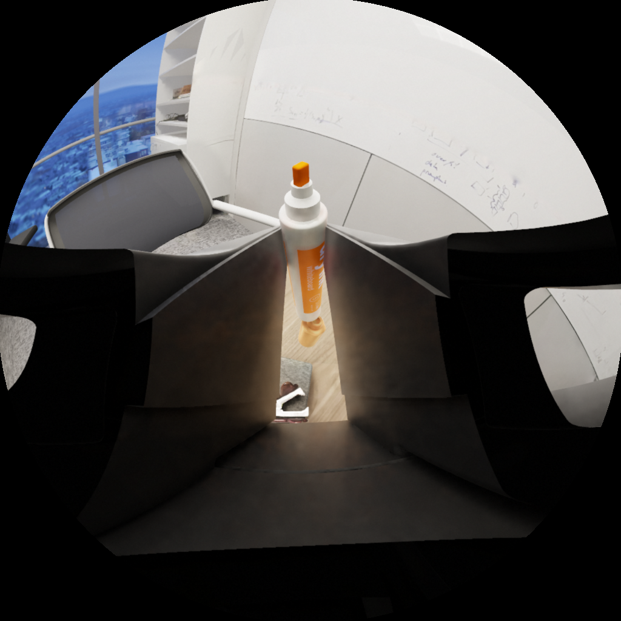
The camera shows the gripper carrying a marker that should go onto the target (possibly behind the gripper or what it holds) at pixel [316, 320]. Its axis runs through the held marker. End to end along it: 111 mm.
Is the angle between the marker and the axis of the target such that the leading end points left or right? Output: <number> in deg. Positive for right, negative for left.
8

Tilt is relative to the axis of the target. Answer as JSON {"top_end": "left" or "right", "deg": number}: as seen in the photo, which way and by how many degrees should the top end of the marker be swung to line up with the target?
{"top_end": "right", "deg": 8}

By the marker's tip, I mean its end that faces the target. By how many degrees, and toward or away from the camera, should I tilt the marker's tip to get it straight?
20 degrees, toward the camera.

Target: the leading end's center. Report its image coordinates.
x=308, y=310

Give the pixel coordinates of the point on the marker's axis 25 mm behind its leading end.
x=307, y=294

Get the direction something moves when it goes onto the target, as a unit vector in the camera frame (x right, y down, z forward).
[-0.24, 0.60, 0.76]

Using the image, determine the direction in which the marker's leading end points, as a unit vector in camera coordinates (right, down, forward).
[0.01, 0.38, 0.92]

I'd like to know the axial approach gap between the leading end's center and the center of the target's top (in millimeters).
6.4

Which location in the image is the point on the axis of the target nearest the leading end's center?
x=318, y=315

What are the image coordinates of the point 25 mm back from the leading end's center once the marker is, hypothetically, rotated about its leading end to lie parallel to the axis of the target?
x=317, y=286

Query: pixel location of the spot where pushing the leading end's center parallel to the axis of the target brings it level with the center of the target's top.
x=306, y=315
